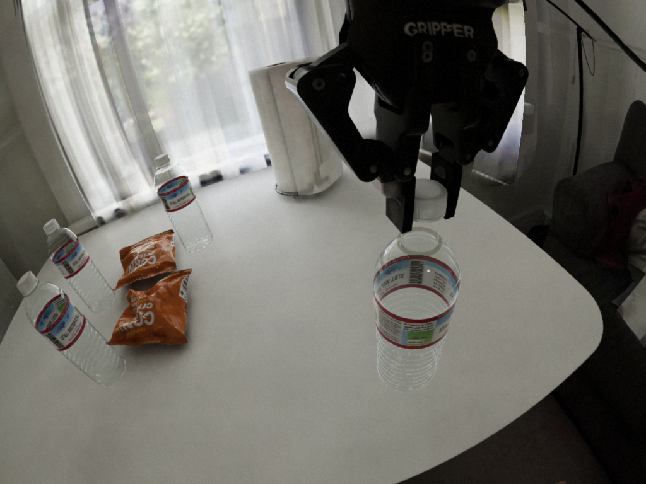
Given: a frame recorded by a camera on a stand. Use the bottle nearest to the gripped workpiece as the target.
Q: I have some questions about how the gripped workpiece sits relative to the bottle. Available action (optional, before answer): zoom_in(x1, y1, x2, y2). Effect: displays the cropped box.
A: zoom_in(380, 170, 490, 280)
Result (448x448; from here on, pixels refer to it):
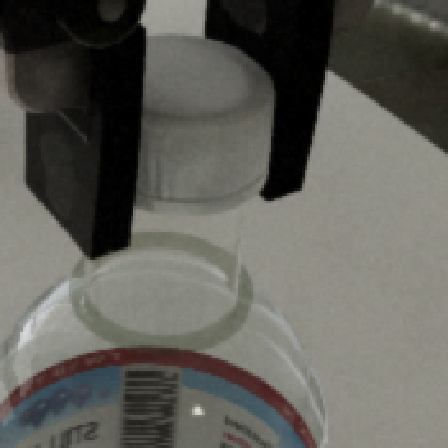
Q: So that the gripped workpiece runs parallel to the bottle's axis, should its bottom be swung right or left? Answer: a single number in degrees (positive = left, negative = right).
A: -2
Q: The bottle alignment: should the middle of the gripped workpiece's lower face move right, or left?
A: left
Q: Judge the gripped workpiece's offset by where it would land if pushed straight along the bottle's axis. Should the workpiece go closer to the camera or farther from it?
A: Closer
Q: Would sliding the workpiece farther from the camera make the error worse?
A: Yes
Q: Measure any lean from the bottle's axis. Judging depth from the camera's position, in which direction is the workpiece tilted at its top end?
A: Toward the camera's position
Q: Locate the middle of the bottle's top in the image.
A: [161, 284]
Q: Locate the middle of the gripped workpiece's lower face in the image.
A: [176, 160]
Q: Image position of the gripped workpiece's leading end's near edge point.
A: [174, 216]
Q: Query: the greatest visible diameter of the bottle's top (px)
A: 184 px
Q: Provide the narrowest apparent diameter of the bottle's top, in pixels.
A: 116 px
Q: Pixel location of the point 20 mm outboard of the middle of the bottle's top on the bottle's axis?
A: [166, 177]
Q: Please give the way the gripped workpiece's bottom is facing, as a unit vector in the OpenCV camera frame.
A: [0.14, 0.76, 0.64]
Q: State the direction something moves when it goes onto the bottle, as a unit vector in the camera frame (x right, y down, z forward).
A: [0.16, 0.78, 0.61]
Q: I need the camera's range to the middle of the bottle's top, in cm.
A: 18.9 cm
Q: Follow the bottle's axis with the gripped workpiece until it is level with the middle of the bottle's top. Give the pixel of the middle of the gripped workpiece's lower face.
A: [172, 257]
